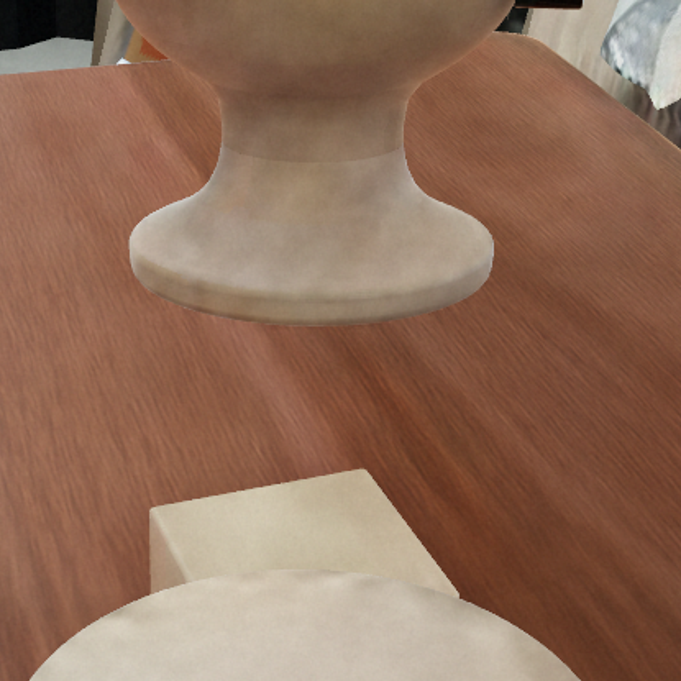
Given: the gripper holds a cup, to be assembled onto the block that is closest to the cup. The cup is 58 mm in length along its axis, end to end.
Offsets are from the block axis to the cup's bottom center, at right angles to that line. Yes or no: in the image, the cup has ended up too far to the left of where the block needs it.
No

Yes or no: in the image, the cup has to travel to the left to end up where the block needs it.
Yes

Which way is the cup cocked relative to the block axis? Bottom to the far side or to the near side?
Near side

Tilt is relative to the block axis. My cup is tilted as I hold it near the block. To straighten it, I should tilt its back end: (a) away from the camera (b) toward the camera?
b

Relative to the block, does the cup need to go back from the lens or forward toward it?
Forward toward the lens, 11.9 mm.

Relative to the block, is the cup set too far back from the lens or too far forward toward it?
Too far back from the lens, 11.9 mm.

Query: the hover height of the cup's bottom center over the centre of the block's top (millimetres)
30.7

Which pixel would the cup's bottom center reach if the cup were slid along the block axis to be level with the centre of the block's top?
[305, 493]

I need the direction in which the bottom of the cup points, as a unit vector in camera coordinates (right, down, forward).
[0.01, 0.93, 0.38]

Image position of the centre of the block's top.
[299, 547]

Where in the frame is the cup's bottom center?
[310, 268]

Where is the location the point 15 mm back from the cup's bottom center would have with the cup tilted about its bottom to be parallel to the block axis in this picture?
[312, 146]

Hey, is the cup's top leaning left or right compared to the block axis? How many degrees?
0°
